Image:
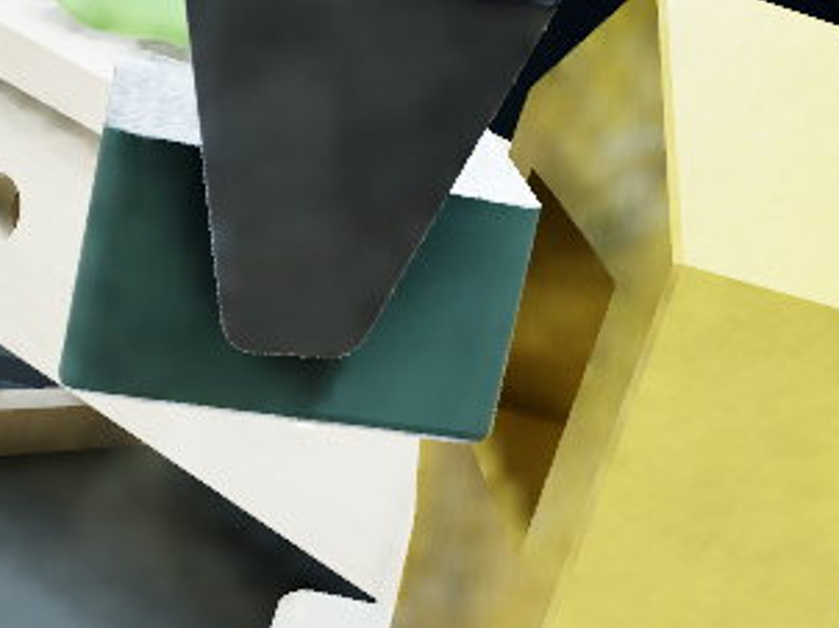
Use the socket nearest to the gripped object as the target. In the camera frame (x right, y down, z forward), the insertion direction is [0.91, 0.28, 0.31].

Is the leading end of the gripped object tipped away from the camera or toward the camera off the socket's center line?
toward
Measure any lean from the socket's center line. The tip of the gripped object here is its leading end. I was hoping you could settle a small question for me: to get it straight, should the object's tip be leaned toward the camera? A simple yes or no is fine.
No
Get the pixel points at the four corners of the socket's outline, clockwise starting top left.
(533, 163), (617, 282), (517, 562), (452, 395)
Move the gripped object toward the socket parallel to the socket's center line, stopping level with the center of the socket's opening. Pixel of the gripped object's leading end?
(541, 288)
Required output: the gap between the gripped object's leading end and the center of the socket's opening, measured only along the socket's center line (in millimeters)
5 mm
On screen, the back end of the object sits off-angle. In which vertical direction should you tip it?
Up
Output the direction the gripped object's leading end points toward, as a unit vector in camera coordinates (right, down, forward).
[0.95, 0.18, 0.27]
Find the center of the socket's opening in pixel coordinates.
(525, 345)
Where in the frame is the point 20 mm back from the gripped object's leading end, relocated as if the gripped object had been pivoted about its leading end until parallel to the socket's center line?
(286, 218)
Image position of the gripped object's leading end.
(492, 275)
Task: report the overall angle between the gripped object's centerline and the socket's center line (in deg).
7°
